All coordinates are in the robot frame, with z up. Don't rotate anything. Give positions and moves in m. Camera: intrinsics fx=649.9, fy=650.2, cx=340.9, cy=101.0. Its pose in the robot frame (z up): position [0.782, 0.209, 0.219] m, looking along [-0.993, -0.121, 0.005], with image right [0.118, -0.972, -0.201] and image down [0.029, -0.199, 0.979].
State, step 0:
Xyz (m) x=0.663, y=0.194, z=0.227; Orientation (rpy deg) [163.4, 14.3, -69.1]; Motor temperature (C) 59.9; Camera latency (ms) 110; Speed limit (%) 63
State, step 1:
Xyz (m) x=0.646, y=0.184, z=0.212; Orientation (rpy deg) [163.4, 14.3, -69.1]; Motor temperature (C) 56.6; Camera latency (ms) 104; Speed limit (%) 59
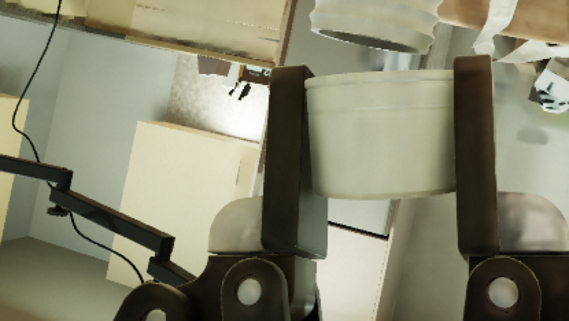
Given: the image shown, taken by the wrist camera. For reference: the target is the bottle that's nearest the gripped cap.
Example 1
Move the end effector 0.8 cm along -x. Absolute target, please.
x=0.638, y=0.184, z=0.212
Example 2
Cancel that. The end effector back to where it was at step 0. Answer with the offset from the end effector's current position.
x=0.017, y=0.010, z=0.015
